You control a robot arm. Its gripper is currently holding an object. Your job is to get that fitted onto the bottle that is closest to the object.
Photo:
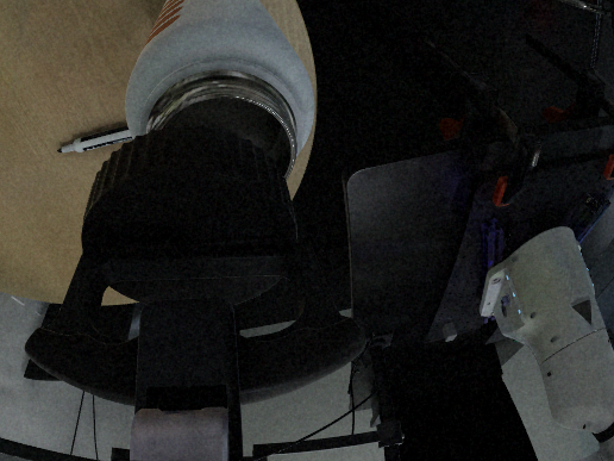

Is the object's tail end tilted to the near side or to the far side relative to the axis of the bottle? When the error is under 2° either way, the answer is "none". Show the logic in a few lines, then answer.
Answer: If it were straight, the object would be seen about 45° from end-on
It's seen about 44° from end-on
Its tail end leans 45 - 44 = 1° to the near side, so its leading end points to the far side
So: none
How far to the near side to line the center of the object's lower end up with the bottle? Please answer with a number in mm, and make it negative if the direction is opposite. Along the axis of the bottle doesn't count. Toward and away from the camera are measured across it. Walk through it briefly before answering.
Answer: Leading end at (190, 210), bottle at (223, 159)
Gap along the axis ≈ 25.3 mm
Pushed straight on, it lands at (192, 165)
Its miss has a component of 5.9 px to the far side
Scale that way ≈ 2.0 px/mm
Offset = 5.9 / 2.0 = 3.0 mm
So: 3.0
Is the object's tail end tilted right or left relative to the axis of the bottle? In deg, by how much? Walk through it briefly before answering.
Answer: Leading end at (190, 210)
30 mm back along its center line: (188, 282)
If it were straight, that would be at (186, 283)
The difference has a component of 2.2 px right
At about 3.41 px/mm, that's 2.2 / 3.41 = 0.6 mm
Its tail end leans asin(0.6 / 30) = 1° that way, so its leading end points left
So: Right, 1°
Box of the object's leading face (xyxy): [91, 123, 288, 269]
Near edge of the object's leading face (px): (185, 123)
